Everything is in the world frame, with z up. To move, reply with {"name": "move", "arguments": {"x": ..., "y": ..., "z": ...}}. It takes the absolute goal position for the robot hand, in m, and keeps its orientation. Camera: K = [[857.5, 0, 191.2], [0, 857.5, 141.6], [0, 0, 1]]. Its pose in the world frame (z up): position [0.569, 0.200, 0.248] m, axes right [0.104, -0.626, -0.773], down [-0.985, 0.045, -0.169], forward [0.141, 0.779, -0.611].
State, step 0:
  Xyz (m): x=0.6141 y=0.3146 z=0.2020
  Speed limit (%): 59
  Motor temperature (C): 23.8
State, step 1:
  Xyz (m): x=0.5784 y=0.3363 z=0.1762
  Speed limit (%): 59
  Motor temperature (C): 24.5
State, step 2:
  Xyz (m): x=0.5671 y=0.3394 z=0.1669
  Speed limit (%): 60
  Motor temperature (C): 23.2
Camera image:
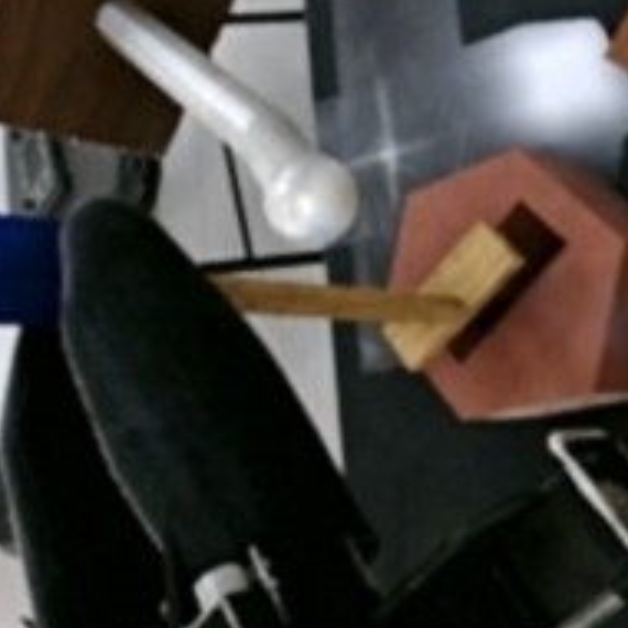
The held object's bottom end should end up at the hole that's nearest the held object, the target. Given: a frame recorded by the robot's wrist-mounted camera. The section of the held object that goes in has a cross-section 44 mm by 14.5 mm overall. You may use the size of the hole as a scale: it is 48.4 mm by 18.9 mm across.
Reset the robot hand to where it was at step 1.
{"name": "move", "arguments": {"x": 0.5784, "y": 0.3363, "z": 0.1762}}
